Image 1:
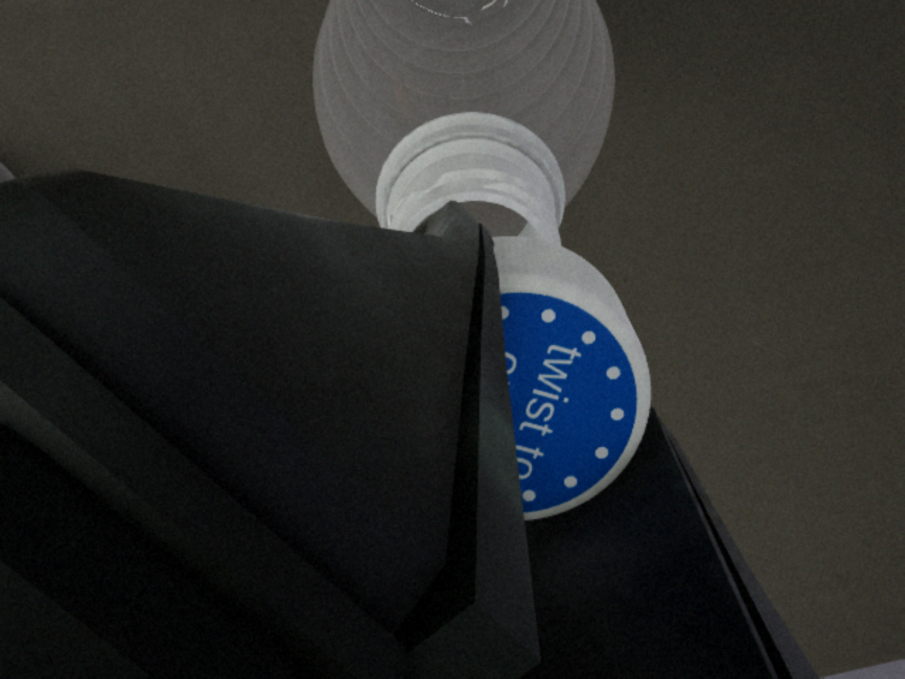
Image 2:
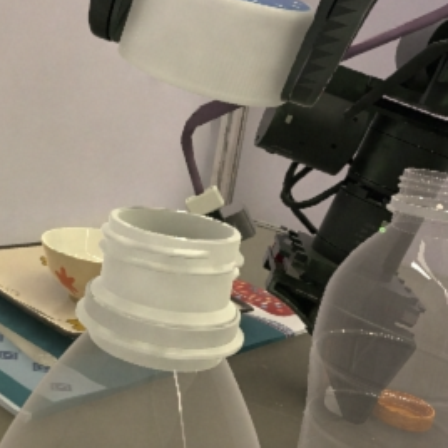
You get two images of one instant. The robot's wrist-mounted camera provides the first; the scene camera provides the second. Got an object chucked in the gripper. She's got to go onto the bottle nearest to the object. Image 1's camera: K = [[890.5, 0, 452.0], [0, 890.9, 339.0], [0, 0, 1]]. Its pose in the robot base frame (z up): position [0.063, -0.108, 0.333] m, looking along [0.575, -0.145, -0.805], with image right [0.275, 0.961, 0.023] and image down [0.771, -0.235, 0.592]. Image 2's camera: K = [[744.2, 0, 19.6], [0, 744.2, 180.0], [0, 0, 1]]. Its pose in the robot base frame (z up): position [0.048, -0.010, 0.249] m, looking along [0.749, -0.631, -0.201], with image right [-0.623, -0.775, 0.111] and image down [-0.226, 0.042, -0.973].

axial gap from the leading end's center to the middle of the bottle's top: 28.7 mm
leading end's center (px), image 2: (200, 72)

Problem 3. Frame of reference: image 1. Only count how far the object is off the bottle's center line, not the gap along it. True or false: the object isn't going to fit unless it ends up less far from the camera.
False

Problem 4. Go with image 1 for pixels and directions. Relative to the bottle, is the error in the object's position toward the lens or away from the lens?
Toward the lens
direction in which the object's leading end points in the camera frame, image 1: [0.00, -0.35, 0.94]
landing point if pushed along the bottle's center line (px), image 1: (494, 239)
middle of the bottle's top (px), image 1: (473, 265)
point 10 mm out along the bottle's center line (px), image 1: (476, 302)
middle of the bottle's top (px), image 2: (174, 221)
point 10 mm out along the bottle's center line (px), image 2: (182, 170)

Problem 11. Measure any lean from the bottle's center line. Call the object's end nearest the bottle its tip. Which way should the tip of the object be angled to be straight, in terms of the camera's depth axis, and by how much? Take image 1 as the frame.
Toward the camera, 16°

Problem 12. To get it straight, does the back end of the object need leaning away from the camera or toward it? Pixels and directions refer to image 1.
Away from the camera
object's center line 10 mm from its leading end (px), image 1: (512, 387)
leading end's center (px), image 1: (508, 355)
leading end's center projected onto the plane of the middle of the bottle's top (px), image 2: (175, 228)

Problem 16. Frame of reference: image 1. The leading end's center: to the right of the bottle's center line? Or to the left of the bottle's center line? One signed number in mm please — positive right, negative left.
3.5

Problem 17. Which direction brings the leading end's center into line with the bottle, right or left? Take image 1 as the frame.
left
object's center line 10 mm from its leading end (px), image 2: (220, 16)

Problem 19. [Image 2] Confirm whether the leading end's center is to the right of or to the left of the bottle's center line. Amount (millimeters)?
0.4 mm right
